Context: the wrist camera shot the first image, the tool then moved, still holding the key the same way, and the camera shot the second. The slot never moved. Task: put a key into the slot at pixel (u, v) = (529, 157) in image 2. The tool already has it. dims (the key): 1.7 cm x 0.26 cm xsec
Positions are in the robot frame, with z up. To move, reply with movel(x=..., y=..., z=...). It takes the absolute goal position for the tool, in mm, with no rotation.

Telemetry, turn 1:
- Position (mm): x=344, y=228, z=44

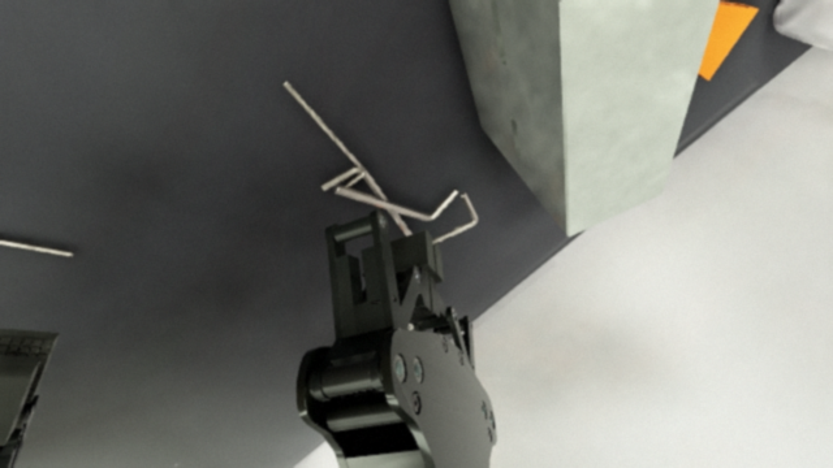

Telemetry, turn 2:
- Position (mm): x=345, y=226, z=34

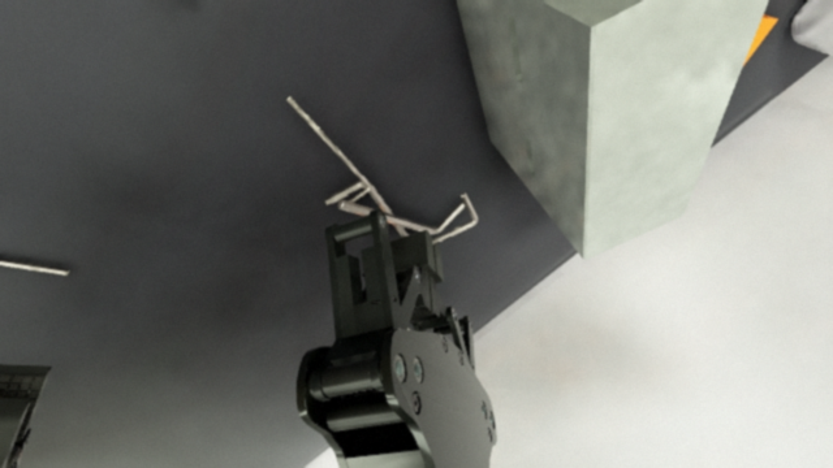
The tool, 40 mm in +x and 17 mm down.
movel(x=385, y=226, z=17)
